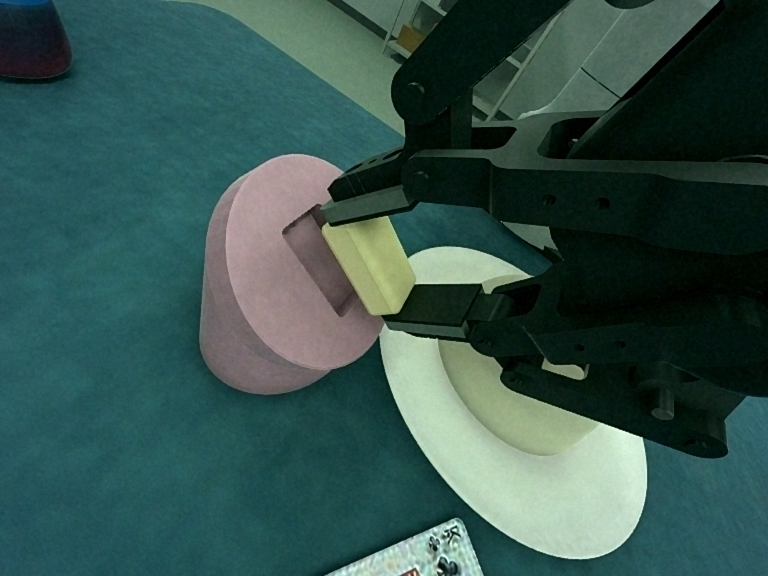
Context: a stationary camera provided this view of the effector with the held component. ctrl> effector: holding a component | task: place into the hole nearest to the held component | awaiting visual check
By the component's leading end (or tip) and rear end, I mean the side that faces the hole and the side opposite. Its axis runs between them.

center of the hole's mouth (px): (330,261)
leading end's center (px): (358,260)
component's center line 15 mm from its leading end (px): (389,254)
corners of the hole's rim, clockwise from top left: (279,232), (319,199), (369,283), (341,321)
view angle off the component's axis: 53.5°
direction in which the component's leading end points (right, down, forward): [-0.83, 0.11, 0.54]
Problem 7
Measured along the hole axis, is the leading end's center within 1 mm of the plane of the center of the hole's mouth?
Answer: no
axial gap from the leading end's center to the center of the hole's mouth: 14.5 mm
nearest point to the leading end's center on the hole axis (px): (355,255)
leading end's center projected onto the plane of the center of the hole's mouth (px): (333,265)
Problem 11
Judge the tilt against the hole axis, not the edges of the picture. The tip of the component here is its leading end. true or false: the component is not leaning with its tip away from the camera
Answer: true
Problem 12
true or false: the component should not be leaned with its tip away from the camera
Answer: false
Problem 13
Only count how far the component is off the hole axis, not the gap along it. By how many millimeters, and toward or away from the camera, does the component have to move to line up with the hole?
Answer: 1.1 mm toward the camera.
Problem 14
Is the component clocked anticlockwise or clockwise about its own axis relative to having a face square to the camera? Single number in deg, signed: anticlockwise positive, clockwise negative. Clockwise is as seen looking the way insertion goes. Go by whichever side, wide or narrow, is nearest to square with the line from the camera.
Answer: 28.2
